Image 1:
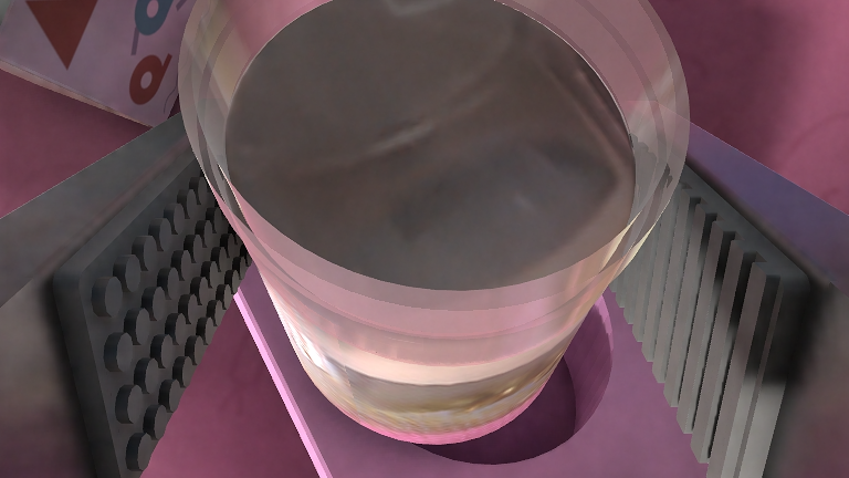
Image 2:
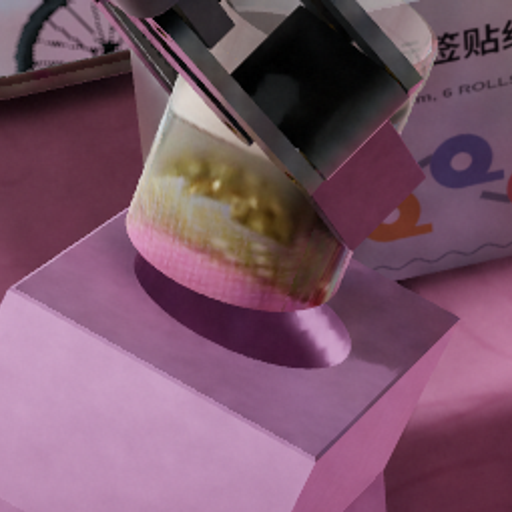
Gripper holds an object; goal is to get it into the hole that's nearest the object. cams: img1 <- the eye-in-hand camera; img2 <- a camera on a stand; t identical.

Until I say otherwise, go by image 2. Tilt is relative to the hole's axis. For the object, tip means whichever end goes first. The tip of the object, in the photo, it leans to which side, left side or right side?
right
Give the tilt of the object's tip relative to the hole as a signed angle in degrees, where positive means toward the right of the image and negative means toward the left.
+4°
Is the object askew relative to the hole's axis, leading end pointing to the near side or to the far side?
far side
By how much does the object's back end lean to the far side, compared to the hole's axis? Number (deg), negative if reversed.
-4
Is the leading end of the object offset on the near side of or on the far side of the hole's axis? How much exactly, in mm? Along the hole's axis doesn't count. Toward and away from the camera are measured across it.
6.5 mm to the far side
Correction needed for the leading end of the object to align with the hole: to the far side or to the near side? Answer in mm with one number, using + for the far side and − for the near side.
-6.5
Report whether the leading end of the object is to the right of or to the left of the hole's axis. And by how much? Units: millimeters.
7.1 mm left
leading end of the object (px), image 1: x=422, y=295
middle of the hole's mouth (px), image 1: x=471, y=316
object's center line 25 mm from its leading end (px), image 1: x=425, y=230
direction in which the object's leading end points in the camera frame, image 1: [-0.02, 0.47, 0.88]
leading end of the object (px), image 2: x=232, y=252
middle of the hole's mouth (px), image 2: x=242, y=303
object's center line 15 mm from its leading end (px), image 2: x=253, y=196
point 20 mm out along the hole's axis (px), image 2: x=278, y=228
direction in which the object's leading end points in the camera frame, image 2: [-0.31, 0.83, 0.46]
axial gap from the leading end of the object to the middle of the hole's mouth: 7.5 mm
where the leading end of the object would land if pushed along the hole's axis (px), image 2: x=218, y=280
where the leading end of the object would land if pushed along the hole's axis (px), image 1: x=422, y=314
